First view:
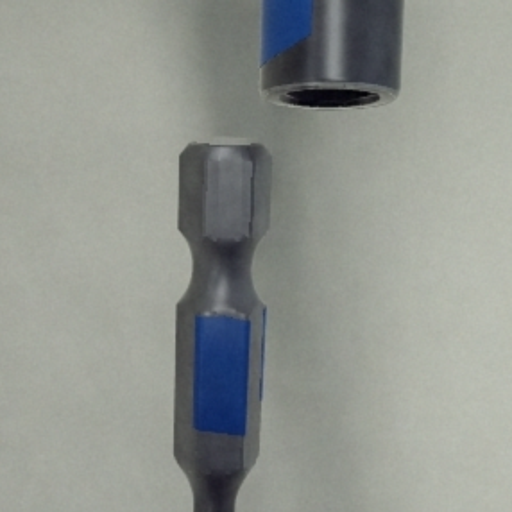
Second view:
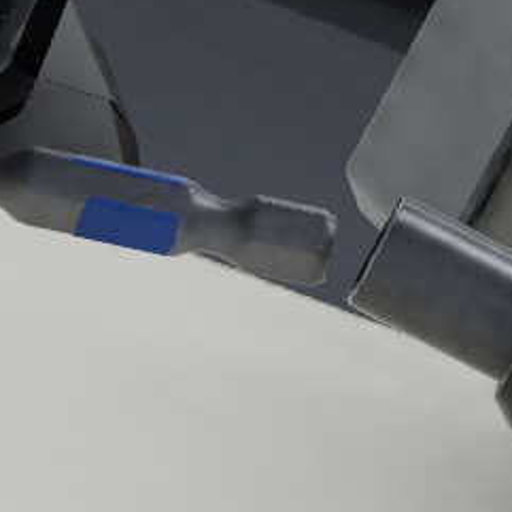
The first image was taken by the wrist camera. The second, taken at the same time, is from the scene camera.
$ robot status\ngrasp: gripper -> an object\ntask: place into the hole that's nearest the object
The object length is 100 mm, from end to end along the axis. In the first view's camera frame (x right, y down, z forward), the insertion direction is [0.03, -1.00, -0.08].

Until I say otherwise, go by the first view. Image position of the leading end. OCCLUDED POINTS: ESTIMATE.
(226, 140)
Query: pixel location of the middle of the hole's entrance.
(329, 98)
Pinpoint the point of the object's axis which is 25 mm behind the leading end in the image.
(216, 450)
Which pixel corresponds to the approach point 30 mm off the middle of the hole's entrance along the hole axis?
(314, 503)
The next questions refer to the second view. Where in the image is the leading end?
(330, 250)
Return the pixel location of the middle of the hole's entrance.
(374, 248)
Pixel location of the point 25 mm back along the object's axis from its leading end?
(36, 186)
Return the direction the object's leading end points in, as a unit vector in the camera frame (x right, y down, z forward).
[0.97, 0.21, 0.10]
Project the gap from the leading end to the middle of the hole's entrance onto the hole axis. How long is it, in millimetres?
2.9 mm
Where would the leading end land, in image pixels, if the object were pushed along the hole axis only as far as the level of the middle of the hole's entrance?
(361, 266)
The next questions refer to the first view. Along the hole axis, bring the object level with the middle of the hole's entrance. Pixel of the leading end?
(227, 101)
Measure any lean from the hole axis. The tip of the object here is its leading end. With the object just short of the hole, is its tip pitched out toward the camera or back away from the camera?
Out toward the camera
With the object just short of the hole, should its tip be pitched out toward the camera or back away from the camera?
Back away from the camera
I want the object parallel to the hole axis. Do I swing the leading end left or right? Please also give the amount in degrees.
left, 1 degree
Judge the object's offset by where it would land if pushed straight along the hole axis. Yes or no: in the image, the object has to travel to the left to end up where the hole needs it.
No
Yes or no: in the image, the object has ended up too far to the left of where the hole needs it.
Yes
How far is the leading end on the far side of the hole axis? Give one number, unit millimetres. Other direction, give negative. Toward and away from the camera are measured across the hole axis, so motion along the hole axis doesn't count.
1.6
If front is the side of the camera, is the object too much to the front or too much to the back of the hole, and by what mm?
Too much to the back, 1.6 mm.
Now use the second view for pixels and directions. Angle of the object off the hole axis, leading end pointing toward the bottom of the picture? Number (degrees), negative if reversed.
-15
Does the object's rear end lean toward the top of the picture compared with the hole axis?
no
